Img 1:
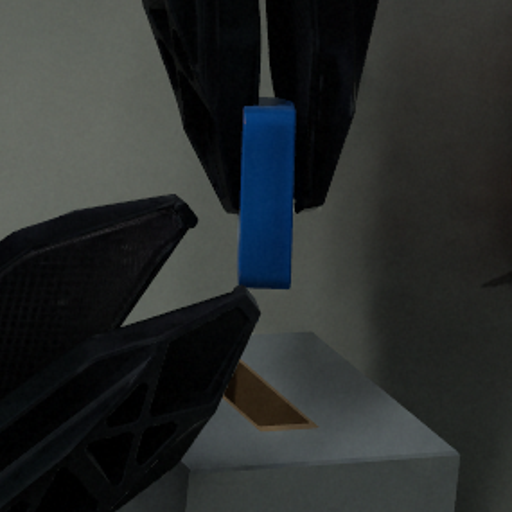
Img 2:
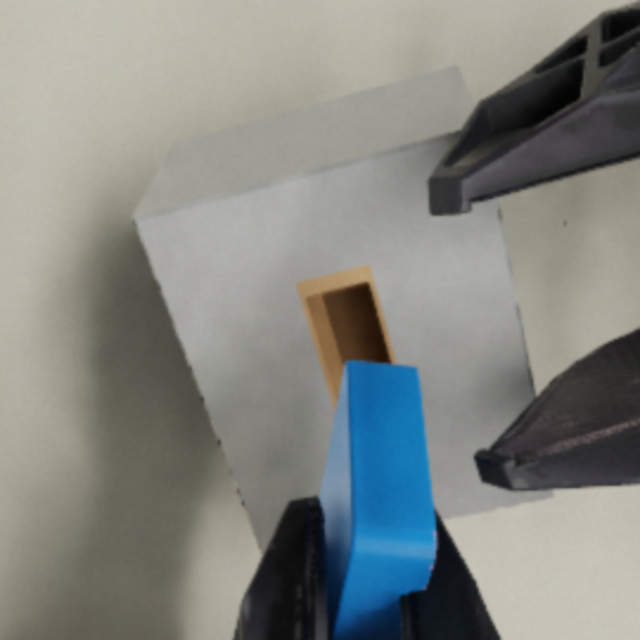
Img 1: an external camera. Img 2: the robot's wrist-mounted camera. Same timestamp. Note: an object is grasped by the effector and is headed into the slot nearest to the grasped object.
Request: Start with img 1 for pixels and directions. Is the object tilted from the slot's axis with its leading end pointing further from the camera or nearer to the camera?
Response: Nearer
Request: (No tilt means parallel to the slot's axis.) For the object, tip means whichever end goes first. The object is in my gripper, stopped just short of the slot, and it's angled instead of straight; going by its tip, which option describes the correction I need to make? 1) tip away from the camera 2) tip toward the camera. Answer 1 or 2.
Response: 1
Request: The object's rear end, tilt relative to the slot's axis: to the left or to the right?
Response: Left
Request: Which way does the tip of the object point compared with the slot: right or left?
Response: Right
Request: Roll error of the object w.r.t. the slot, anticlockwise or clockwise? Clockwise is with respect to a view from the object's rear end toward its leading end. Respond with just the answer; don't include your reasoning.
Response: Clockwise
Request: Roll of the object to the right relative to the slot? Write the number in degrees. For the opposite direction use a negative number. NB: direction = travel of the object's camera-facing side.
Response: -23
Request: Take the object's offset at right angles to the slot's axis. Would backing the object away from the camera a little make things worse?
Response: No
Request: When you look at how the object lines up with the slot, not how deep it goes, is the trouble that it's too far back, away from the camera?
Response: No
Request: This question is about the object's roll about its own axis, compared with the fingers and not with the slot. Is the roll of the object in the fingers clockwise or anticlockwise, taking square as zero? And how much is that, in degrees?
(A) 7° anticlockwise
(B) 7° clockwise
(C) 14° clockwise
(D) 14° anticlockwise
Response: C
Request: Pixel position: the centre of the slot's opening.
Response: [248, 393]
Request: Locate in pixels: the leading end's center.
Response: [263, 280]
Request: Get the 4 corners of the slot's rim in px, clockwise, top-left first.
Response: [188, 364], [238, 361], [310, 423], [258, 426]
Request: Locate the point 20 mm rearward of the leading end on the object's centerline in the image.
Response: [266, 169]
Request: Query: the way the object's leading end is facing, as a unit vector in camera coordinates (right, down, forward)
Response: [-0.03, 0.99, 0.11]
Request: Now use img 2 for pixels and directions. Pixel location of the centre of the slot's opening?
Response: [363, 382]
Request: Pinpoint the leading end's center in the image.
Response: [362, 444]
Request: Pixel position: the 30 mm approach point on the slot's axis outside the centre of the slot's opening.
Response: [366, 487]
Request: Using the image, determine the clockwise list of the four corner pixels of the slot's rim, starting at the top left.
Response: [305, 297], [369, 281], [417, 459], [358, 472]
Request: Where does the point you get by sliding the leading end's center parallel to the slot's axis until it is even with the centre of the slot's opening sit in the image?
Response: [361, 369]
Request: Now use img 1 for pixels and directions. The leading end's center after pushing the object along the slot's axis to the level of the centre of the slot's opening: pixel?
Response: [252, 397]
